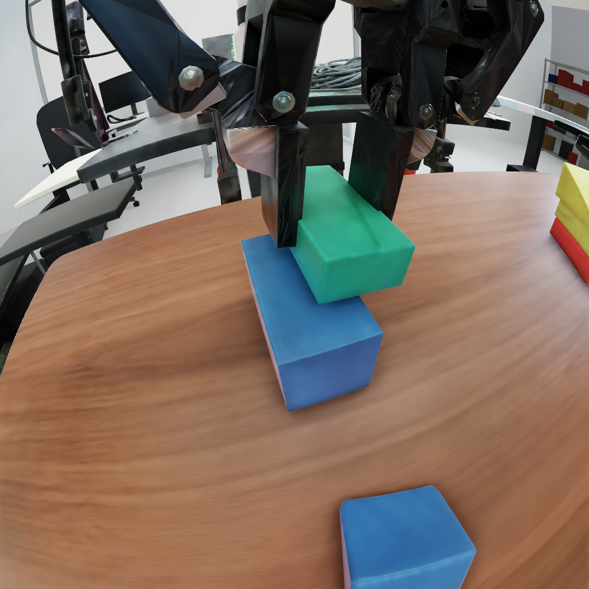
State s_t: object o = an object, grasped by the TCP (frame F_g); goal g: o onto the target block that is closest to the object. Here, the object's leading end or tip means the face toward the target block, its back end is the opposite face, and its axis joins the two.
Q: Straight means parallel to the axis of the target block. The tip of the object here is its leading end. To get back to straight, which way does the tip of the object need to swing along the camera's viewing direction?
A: Toward the camera
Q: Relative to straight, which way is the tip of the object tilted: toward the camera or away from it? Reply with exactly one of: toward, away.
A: away
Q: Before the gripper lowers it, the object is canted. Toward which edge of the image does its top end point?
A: Right
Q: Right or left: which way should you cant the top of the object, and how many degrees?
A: Left, 6 degrees
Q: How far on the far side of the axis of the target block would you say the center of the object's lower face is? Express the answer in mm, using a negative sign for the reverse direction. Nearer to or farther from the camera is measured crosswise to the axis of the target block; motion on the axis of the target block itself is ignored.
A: 16
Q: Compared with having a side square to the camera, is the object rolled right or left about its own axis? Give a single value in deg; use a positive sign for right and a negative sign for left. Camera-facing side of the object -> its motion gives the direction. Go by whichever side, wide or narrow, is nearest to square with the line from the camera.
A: 26
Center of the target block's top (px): (298, 276)
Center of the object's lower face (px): (323, 236)
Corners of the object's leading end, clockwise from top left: (264, 203), (326, 196), (402, 286), (317, 306)
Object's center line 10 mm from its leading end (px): (326, 211)
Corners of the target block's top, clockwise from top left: (239, 239), (311, 223), (386, 333), (276, 367)
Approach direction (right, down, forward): [0.07, 0.72, 0.69]
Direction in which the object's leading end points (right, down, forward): [-0.03, 0.70, 0.71]
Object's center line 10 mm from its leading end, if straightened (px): (322, 211)
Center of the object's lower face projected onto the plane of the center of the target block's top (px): (323, 246)
